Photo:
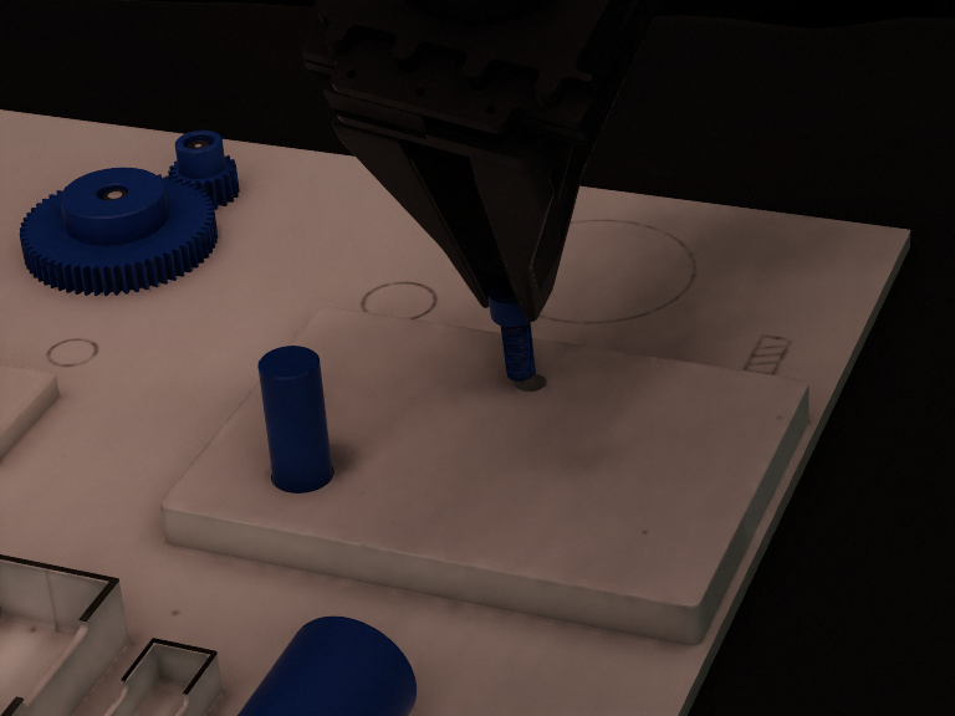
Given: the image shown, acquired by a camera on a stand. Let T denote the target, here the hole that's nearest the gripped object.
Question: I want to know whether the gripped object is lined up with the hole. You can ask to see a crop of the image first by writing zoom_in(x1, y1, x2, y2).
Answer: zoom_in(460, 290, 620, 450)
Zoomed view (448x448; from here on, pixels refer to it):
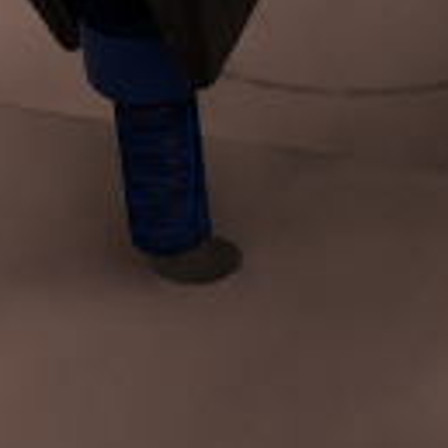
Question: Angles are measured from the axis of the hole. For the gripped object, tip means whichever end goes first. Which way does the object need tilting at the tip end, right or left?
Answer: Left
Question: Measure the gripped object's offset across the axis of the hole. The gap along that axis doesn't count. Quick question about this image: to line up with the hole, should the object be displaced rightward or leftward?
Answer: It should be displaced rightward.
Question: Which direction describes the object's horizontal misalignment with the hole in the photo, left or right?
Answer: Left
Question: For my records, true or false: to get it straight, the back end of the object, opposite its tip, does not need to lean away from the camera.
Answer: False
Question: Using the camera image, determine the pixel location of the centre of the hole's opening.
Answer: (196, 258)
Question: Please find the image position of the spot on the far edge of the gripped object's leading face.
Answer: (168, 206)
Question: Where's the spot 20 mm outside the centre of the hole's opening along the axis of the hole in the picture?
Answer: (185, 90)
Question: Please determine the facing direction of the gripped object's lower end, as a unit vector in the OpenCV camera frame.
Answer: [0.11, 0.80, 0.59]
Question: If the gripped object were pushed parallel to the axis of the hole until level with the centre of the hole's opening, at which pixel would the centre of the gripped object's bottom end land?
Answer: (172, 261)
